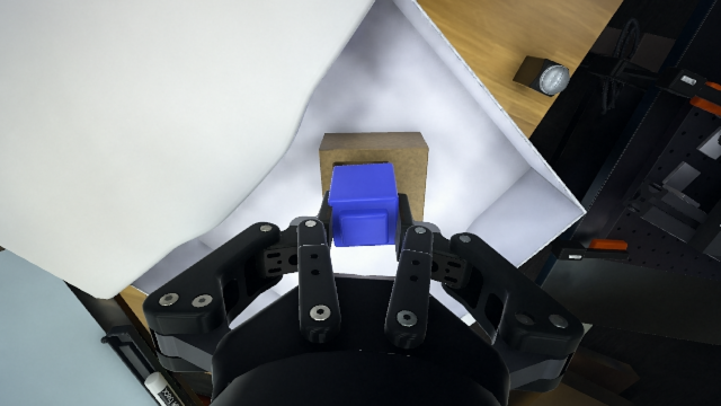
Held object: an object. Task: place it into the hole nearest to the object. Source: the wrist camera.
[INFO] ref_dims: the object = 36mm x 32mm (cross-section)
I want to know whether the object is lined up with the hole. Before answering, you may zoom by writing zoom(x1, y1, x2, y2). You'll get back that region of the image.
zoom(300, 120, 430, 250)
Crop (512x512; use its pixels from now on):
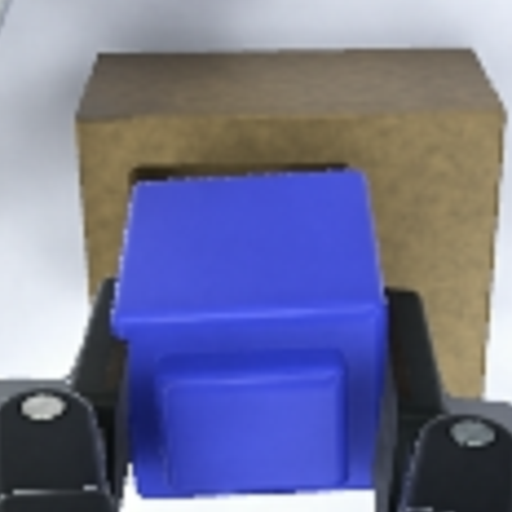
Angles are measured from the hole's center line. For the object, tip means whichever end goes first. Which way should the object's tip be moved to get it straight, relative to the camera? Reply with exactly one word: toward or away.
away
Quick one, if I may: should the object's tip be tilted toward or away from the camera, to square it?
Away
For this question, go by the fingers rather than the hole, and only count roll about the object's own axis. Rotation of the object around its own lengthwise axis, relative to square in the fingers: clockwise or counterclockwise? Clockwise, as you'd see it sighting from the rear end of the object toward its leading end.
counterclockwise
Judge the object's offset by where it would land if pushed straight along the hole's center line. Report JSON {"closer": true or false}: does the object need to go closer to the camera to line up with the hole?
{"closer": false}
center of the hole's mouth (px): [241, 254]
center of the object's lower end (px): [254, 260]
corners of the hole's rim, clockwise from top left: [128, 165], [352, 162], [348, 337], [139, 340]
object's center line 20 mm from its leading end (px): [254, 330]
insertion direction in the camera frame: [0.01, -0.47, 0.88]
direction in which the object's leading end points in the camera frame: [0.01, -0.56, 0.83]
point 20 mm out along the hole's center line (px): [241, 308]
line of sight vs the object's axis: 31.0 degrees
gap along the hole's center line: 12 mm
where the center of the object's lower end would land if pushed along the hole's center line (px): [254, 230]
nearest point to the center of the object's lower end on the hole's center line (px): [241, 285]
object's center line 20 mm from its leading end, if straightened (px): [254, 319]
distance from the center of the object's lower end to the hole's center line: 5 mm
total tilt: 5.7 degrees
